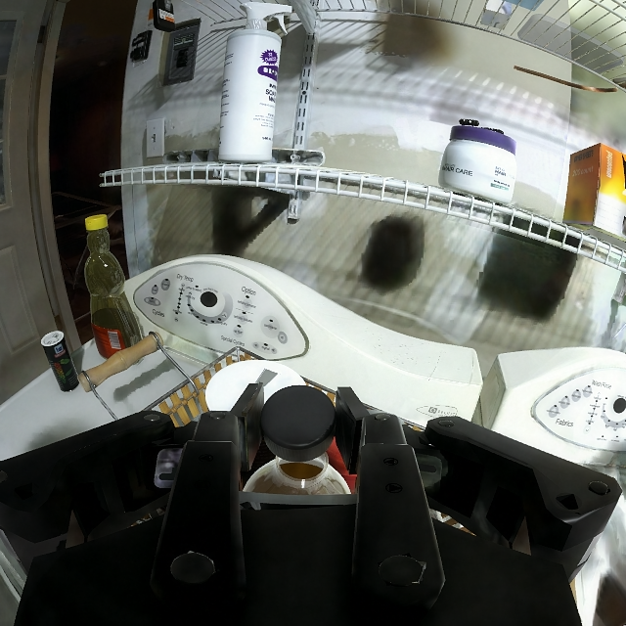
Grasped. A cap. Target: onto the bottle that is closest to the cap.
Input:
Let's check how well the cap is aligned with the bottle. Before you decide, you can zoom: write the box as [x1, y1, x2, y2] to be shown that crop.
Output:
[210, 370, 390, 550]
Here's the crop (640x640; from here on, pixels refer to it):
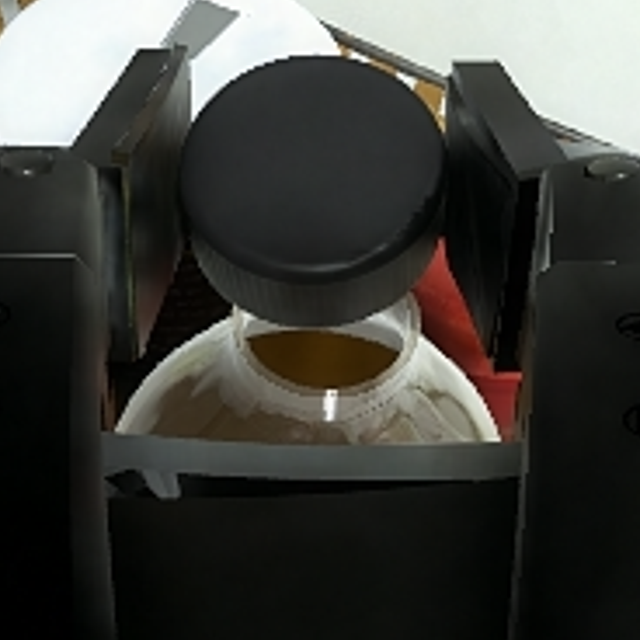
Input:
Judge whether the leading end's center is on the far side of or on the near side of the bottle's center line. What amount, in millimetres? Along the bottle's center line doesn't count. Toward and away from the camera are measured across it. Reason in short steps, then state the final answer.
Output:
Leading end at (316,214), bottle at (325,317)
Gap along the axis ≈ 27.8 mm
Pushed straight on, it lands at (301,341)
Its miss has a component of 27.0 px to the near side
Scale that way ≈ 5.89 px/mm
Offset = 27.0 / 5.89 = 4.6 mm
=> 4.6 mm to the near side
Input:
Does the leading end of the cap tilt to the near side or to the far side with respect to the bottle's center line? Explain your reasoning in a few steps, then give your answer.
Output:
Leading end at (316,214)
10 mm back along its center line: (315,172)
If it were straight, that would be at (322,158)
The difference has a component of 13.4 px to the near side
At about 6.6 px/mm, that's 13.4 / 6.6 = 2.0 mm
Its rear end leans asin(2.0 / 10) = 12° that way, so its leading end points to the far side
=> far side
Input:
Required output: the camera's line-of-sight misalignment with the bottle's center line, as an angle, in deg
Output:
35
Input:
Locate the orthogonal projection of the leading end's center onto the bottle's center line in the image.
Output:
(344,189)
